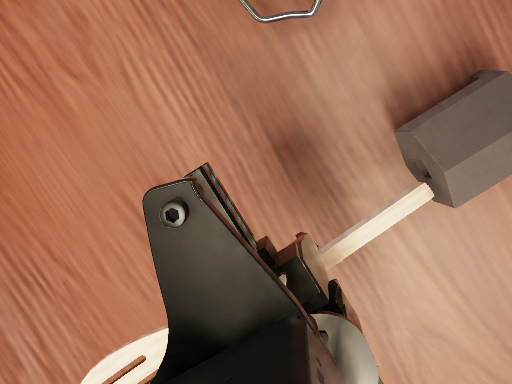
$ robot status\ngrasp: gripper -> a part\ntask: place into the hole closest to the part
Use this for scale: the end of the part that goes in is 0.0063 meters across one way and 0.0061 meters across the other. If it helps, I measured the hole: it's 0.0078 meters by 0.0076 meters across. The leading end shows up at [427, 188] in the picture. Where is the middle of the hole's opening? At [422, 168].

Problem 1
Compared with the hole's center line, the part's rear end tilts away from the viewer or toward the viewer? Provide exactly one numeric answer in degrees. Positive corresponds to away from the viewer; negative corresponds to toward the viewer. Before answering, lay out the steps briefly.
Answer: If it were straight, the part would be seen about 75° from end-on
It's seen about 69° from end-on
Its rear end leans 75 - 69 = 6° toward the viewer, so its leading end points away from the viewer
Answer: -6
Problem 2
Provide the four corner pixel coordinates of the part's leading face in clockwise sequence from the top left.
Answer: [418, 180], [426, 181], [435, 195], [427, 194]
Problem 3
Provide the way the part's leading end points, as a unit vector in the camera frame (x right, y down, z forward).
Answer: [0.83, -0.56, 0.08]
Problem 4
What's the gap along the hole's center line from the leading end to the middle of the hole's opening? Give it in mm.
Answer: 2.8 mm
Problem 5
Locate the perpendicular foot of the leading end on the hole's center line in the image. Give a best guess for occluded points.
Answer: [416, 172]
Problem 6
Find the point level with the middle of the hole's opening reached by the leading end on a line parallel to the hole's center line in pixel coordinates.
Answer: [433, 184]
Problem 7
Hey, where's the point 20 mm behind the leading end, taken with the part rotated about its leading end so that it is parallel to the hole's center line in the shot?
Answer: [378, 217]
